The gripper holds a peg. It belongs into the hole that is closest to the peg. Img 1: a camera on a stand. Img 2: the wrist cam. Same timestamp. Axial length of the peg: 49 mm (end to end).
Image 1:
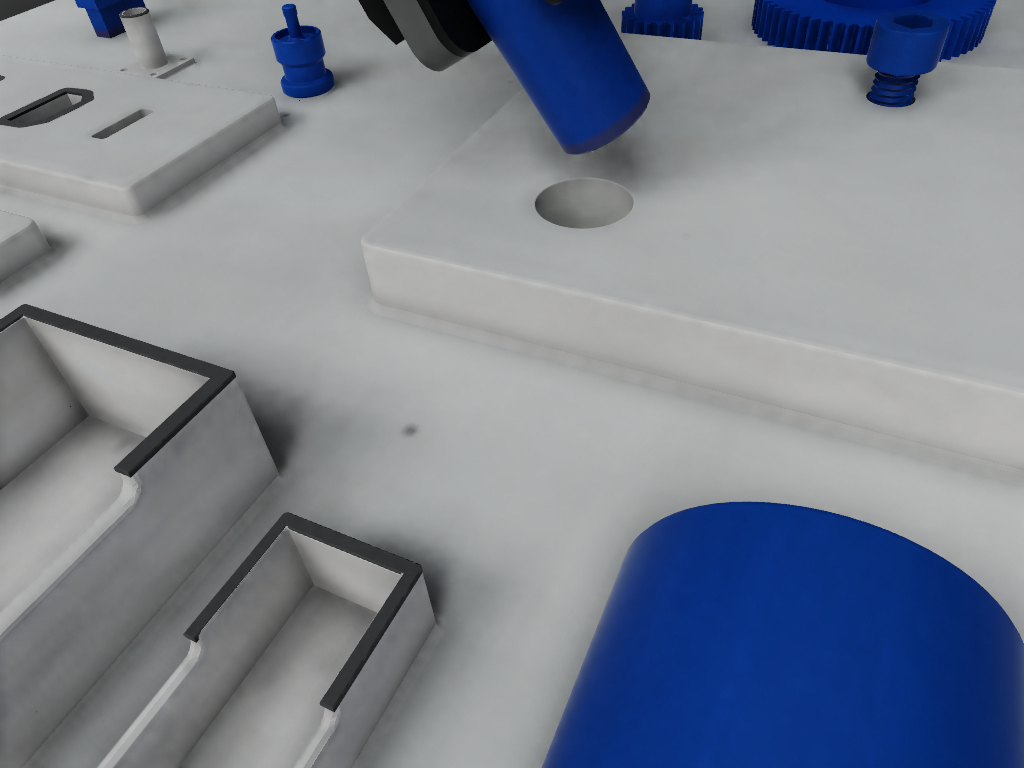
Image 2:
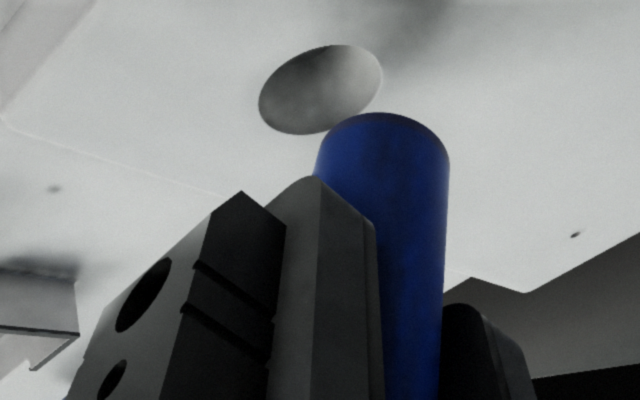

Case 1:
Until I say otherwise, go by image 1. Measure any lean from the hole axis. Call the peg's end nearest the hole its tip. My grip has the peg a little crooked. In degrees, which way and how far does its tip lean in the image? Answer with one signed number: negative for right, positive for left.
-30°
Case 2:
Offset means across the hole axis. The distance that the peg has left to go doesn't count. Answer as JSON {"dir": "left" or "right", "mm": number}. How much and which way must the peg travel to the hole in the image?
{"dir": "left", "mm": 3.5}
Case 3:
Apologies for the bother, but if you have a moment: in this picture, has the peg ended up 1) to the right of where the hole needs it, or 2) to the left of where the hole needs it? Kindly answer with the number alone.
1
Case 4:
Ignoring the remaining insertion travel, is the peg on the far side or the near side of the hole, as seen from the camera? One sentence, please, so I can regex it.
It is on the far side.
